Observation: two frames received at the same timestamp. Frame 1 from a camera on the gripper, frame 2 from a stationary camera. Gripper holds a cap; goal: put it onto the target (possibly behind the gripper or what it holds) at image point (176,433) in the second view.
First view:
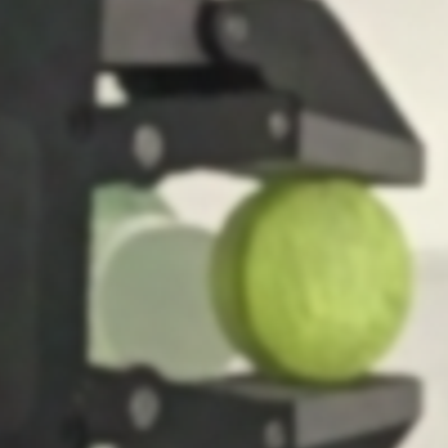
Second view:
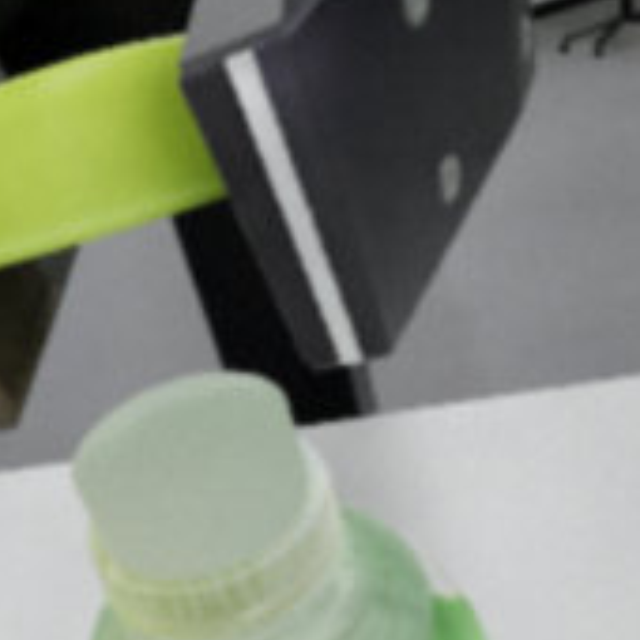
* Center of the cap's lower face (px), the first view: (298, 279)
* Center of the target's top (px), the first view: (192, 303)
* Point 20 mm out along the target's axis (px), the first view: (261, 303)
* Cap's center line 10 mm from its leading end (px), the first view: (328, 279)
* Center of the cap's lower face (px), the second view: (116, 225)
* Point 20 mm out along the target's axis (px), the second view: (113, 275)
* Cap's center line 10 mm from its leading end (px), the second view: (81, 111)
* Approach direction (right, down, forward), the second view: [0.32, 0.82, 0.48]
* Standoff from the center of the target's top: 26 mm
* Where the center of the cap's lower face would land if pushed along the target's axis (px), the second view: (201, 446)
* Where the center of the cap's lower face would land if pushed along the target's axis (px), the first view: (206, 281)
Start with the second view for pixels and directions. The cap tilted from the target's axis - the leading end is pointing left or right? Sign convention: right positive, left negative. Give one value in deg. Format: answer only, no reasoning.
-4
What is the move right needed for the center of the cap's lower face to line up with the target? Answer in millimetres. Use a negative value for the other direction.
-2
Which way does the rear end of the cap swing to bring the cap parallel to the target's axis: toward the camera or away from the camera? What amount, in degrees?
Toward, 12 degrees
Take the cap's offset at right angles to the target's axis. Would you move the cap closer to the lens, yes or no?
No
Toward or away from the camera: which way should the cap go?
Away from the camera
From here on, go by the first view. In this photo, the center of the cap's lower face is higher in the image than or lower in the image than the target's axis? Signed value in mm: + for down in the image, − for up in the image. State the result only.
-4
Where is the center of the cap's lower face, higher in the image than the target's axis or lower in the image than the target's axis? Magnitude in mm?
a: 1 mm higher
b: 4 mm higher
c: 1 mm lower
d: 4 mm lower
b
